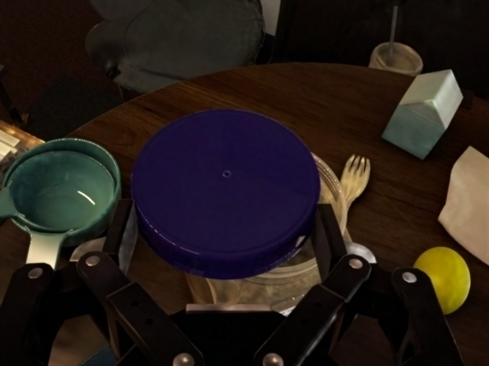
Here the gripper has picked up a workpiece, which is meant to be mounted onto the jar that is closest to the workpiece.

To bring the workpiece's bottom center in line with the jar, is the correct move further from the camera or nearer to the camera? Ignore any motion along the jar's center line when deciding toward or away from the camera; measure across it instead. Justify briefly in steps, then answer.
Bottom at [226, 193], jar at [271, 199]
Gap along the axis ≈ 21.1 mm
Pushed straight on, it lands at [224, 212]
Its miss has a component of 21.7 px nearer to the camera
Scale that way ≈ 1.57 px/mm
Offset = 21.7 / 1.57 = 13.8 mm
Answer: further
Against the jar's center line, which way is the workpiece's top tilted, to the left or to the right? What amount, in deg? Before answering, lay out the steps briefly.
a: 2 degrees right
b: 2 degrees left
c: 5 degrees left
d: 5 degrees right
Bottom at [226, 193]
10 mm back along its center line: [226, 182]
If it were straight, that would be at [227, 183]
The difference has a component of 0.8 px to the left
At about 2.03 px/mm, that's 0.8 / 2.03 = 0.4 mm
Its top leans asin(0.4 / 10) = 2° that way, so its bottom points to the right
Answer: b
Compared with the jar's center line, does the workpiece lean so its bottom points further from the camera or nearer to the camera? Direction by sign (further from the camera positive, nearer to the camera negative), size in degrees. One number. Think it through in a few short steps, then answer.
If it were straight, the workpiece would be seen about 30° from end-on
It's seen about 35° from end-on
Its top leans 35 - 30 = 5° further from the camera, so its bottom points nearer to the camera
Answer: -5
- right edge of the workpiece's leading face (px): [318, 208]
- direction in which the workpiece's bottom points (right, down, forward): [-0.05, 0.59, 0.81]
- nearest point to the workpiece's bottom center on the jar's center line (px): [276, 180]
